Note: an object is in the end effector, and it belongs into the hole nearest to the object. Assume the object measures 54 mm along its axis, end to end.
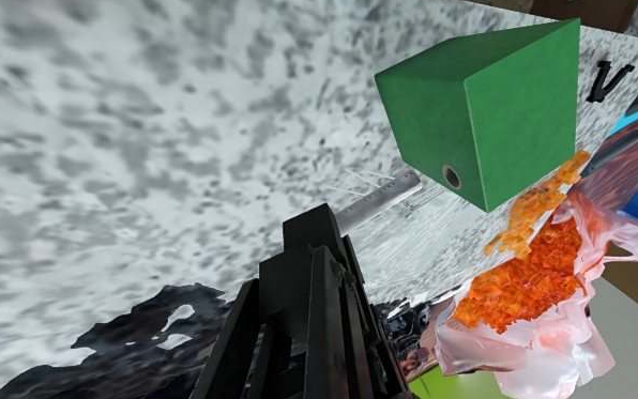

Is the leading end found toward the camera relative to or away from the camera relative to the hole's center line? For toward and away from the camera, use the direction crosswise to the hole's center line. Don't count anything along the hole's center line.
toward
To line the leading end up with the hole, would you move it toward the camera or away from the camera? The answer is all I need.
away
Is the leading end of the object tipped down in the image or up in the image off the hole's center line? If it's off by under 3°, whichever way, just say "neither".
neither
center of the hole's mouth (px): (451, 177)
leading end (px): (415, 178)
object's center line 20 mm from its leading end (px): (368, 207)
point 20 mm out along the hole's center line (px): (408, 203)
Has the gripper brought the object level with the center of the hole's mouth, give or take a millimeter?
no
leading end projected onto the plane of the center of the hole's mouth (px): (448, 159)
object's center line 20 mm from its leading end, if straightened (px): (367, 206)
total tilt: 0.8°
